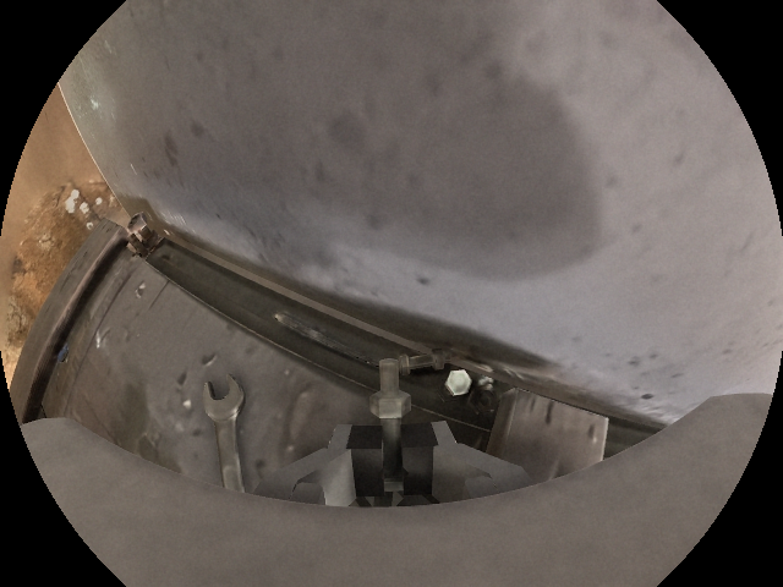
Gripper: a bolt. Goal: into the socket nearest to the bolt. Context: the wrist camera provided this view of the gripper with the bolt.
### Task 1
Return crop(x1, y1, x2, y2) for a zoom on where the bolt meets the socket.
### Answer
crop(280, 360, 490, 570)
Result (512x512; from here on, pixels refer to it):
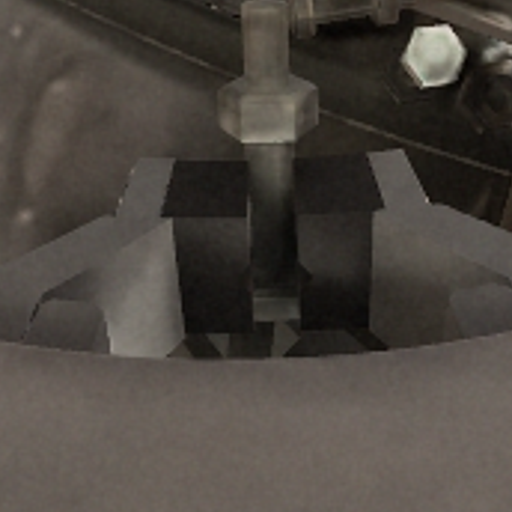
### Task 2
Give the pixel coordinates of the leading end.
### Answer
[275, 300]
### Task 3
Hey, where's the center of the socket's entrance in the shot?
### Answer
[251, 336]
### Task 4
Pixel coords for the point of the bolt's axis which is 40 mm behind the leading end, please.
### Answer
[265, 37]
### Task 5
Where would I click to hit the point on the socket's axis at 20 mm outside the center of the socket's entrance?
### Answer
[261, 220]
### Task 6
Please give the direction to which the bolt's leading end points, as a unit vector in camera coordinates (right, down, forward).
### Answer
[0.03, 1.00, -0.06]
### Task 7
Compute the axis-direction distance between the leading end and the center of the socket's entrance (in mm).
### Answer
4.4 mm
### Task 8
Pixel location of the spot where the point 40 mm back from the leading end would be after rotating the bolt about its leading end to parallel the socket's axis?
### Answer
[298, 37]
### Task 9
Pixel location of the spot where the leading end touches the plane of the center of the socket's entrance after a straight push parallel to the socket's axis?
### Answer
[273, 323]
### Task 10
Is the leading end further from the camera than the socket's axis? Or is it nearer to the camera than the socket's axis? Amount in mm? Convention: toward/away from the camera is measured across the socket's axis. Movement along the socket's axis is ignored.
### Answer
Further, 3.4 mm
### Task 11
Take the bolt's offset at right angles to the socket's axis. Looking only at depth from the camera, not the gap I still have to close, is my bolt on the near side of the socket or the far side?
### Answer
It's on the far side.
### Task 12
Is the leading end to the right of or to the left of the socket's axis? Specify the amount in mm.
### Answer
Right, 2.8 mm
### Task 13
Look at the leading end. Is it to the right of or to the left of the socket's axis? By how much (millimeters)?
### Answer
Right, 2.8 mm
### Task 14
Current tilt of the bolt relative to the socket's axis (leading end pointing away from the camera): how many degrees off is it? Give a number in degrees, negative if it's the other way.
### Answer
0
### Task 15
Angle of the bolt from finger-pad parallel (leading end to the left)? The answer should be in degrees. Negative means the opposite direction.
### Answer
0
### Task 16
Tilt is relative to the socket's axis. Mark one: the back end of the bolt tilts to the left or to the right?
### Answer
left
